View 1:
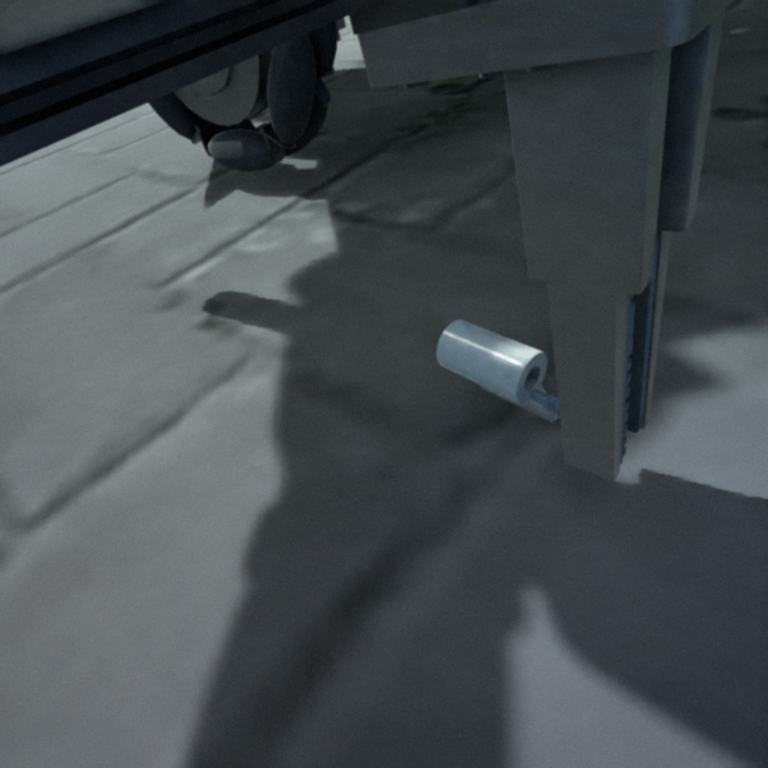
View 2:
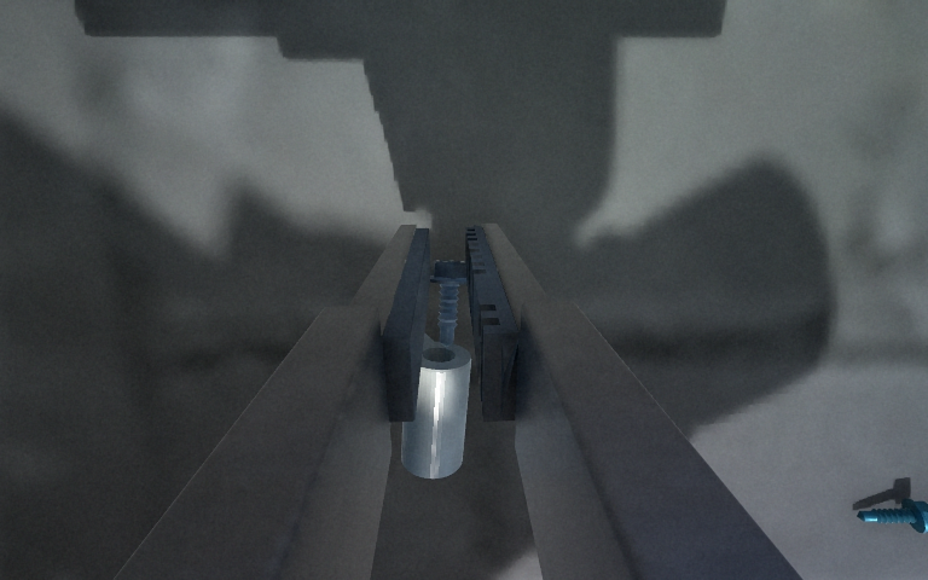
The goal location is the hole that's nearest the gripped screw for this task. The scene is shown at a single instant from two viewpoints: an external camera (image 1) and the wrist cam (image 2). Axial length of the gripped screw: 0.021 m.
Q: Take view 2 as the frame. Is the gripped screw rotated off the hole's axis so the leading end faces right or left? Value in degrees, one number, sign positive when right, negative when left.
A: 1

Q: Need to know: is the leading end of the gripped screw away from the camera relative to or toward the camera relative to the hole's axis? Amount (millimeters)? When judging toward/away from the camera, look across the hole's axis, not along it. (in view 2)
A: 3.8 mm away

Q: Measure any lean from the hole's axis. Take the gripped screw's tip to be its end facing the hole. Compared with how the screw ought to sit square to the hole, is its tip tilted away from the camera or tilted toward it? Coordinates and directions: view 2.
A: Toward it

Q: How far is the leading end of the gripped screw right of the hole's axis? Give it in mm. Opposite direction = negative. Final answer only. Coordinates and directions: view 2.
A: 1.6

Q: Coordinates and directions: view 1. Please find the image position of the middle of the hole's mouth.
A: (532, 378)

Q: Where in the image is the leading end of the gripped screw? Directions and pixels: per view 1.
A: (528, 391)

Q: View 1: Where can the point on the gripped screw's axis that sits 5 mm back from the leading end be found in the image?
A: (544, 400)

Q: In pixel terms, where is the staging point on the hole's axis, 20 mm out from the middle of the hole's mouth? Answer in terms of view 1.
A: (602, 408)

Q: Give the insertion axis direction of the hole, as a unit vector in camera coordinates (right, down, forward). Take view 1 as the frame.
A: [-0.70, -0.39, 0.60]

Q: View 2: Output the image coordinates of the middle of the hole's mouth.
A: (438, 354)

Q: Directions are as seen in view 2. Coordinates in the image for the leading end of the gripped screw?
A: (446, 348)

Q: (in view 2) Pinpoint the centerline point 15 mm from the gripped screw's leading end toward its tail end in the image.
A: (449, 285)

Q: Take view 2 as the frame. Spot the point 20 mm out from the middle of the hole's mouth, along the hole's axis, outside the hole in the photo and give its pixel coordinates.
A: (444, 270)

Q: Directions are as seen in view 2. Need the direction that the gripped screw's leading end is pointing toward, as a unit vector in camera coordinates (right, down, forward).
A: [-0.06, 0.99, 0.13]

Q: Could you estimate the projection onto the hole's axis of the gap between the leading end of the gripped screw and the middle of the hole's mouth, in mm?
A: 0.0

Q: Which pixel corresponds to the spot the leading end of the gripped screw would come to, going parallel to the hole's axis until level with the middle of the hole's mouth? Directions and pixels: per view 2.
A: (446, 348)

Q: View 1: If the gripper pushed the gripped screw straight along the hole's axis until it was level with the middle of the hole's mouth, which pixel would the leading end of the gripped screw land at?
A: (528, 391)

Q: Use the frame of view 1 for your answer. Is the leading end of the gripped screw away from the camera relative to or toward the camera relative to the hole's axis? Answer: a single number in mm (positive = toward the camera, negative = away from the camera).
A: -1.8

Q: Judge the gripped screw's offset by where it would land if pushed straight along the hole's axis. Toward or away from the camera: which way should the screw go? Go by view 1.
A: Toward the camera
